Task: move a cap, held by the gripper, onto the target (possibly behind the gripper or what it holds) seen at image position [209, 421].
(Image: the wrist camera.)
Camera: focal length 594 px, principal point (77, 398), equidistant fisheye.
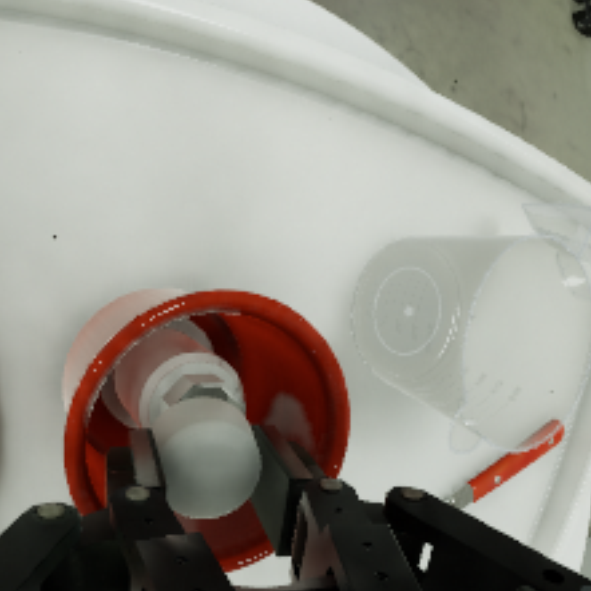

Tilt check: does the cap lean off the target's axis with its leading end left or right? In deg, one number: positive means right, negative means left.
7
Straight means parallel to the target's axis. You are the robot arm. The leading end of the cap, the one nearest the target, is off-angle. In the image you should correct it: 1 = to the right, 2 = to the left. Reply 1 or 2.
2
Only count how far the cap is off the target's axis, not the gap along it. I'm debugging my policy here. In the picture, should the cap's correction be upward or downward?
Upward
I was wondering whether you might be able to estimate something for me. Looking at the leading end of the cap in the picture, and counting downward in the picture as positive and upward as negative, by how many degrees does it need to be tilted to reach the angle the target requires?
+6°
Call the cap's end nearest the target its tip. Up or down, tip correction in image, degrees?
Down 6°
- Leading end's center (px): (199, 449)
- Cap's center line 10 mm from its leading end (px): (205, 465)
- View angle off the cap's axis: 29 degrees
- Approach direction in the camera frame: [-0.11, -0.27, 0.96]
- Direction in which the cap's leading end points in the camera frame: [0.01, -0.37, 0.93]
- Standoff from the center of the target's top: 14.1 mm
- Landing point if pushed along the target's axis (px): (185, 433)
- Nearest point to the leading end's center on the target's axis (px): (224, 436)
